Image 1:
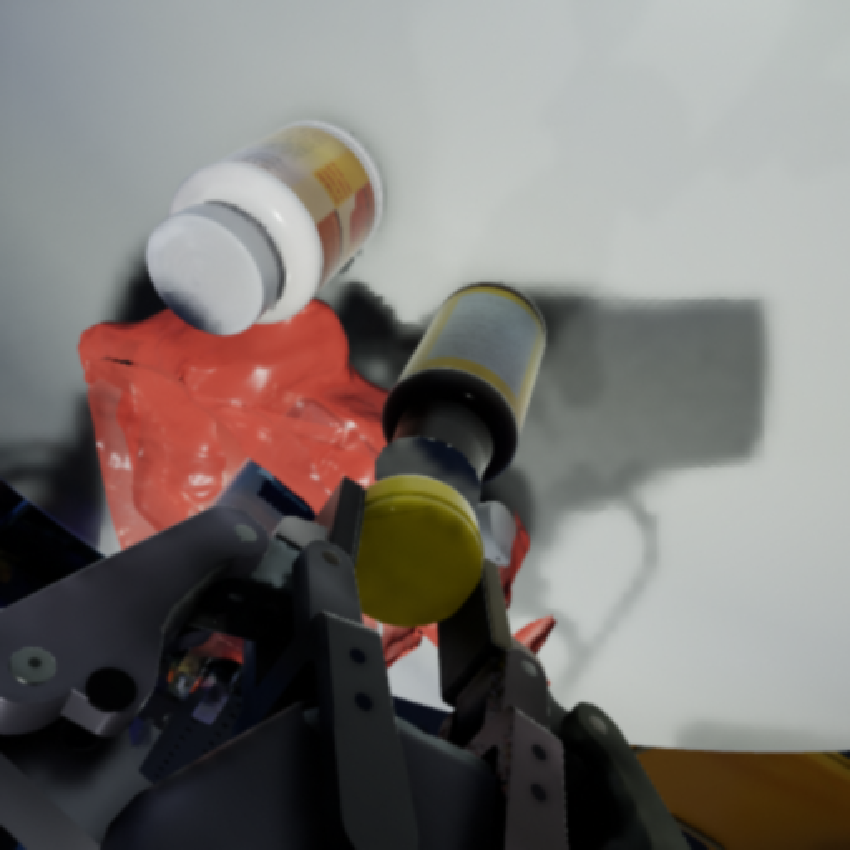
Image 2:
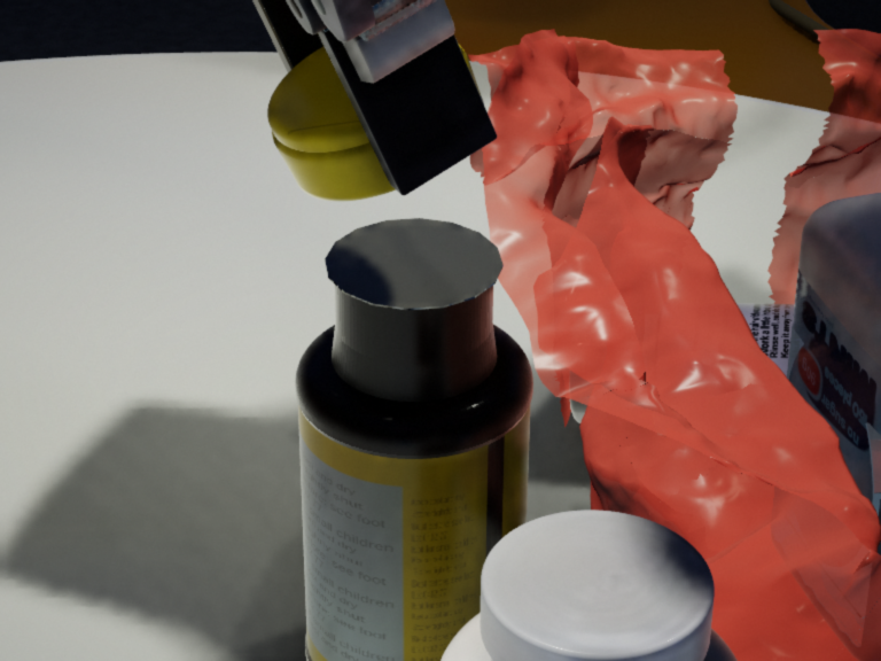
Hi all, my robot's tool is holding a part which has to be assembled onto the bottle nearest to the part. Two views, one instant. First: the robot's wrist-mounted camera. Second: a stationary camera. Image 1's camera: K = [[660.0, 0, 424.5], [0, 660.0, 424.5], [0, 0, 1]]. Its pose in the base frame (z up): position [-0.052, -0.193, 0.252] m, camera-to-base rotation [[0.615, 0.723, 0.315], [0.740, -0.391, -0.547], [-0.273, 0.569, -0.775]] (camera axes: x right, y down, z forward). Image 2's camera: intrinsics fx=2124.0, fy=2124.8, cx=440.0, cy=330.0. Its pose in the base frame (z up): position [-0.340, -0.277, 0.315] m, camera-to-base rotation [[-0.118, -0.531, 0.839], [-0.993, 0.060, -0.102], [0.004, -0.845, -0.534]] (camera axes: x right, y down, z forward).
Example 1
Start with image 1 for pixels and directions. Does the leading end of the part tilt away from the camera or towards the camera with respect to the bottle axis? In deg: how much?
away, 19°

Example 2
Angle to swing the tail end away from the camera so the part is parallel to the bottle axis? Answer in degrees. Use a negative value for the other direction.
19

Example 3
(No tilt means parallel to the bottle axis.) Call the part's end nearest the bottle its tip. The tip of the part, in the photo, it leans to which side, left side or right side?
left

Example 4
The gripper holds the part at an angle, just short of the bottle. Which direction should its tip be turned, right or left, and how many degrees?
Right, 11 degrees
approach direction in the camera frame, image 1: [0.27, -0.57, 0.78]
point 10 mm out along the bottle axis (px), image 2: [413, 218]
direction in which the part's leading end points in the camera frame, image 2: [0.35, 0.76, 0.55]
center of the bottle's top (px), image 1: [426, 482]
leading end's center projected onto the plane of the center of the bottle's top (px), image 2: [389, 266]
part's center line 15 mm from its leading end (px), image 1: [408, 568]
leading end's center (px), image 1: [409, 537]
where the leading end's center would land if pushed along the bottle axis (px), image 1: [435, 473]
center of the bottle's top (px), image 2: [413, 261]

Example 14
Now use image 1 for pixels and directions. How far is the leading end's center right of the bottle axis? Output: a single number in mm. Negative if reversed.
2

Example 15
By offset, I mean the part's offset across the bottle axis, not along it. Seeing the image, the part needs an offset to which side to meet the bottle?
The left

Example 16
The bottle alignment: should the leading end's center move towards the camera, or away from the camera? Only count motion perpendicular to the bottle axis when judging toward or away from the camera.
away

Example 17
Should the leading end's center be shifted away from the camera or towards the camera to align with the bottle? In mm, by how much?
away, 5 mm
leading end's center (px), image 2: [388, 138]
